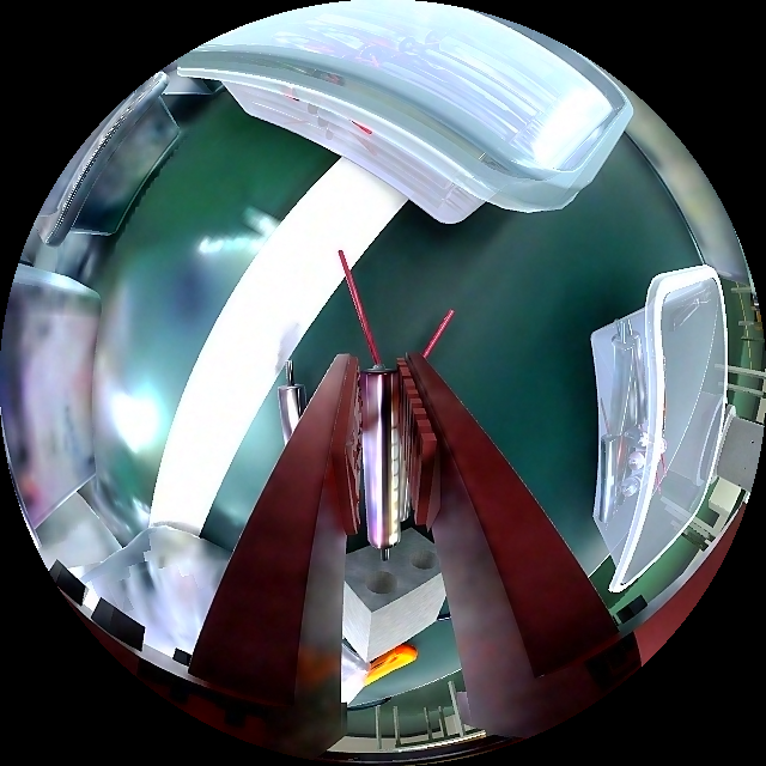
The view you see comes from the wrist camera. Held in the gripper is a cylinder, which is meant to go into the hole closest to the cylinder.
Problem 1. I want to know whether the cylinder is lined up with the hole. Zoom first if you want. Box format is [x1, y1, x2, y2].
[310, 460, 480, 630]
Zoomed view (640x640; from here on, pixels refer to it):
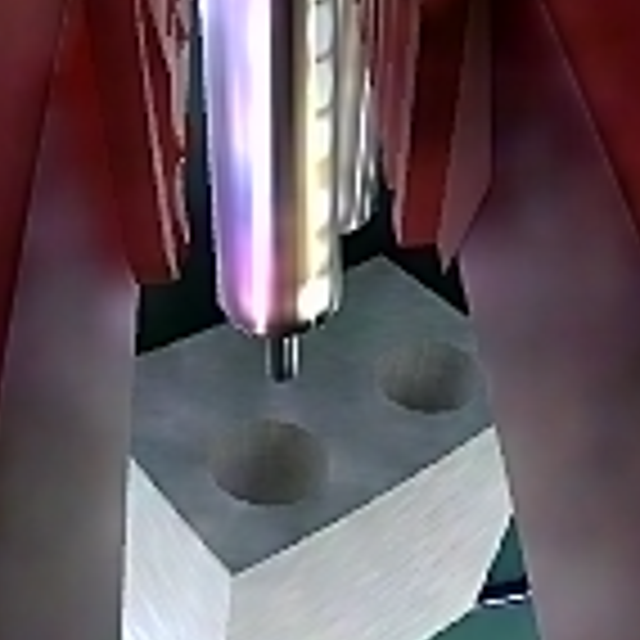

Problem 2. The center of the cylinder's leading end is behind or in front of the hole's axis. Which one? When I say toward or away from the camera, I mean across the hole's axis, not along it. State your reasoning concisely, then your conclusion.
Leading end at (281, 374), hole at (268, 461)
Gap along the axis ≈ 12.1 mm
Pushed straight in, it lands at (273, 445)
Its miss has a component of 16.8 px away from the viewer
Scale that way ≈ 6.75 px/mm
Offset = 16.8 / 6.75 = 2.5 mm
So: behind

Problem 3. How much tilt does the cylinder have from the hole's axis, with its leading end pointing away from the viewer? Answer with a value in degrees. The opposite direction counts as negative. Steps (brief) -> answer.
If it were straight, the cylinder would be seen about 43° from end-on
It's seen about 44° from end-on
Its rear end leans 44 - 43 = 1° away from the viewer, so its leading end points toward the viewer
So: -1

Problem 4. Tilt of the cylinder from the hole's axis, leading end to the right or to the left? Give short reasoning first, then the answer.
Leading end at (281, 374)
30 mm back along its center line: (272, 135)
If it were straight, that would be at (309, 138)
The difference has a component of 37.1 px to the left
At about 11.7 px/mm, that's 37.1 / 11.7 = 3.2 mm
Its rear end leans asin(3.2 / 30) = 6° that way, so its leading end points to the right
So: right

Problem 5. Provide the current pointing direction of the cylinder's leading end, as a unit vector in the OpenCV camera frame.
[0.03, 0.99, 0.14]

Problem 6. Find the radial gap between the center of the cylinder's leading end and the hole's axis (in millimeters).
2.5
